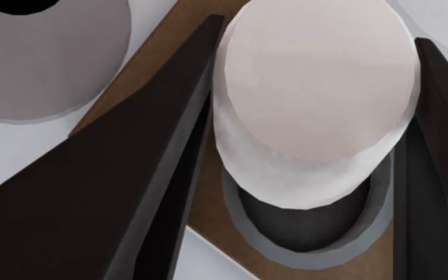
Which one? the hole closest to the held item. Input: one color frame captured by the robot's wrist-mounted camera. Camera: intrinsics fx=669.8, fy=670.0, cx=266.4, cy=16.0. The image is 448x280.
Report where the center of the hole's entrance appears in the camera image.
x=314, y=167

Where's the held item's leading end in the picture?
x=301, y=117

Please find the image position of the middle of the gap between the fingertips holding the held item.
x=314, y=49

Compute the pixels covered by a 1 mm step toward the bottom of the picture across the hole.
4.4

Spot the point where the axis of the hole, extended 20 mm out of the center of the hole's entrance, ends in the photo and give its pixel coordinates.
x=333, y=157

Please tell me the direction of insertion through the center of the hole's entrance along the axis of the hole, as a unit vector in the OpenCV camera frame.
[-0.12, 0.32, 0.94]

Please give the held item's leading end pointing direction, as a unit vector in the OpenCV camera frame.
[-0.06, 0.44, 0.90]

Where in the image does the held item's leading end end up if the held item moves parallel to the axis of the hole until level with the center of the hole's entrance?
x=286, y=132

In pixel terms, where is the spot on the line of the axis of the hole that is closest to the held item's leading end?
x=333, y=156

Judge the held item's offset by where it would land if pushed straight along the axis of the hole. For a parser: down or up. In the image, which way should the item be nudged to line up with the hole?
down

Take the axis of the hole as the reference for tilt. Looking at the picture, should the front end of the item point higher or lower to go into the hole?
higher

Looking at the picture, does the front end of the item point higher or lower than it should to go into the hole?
lower
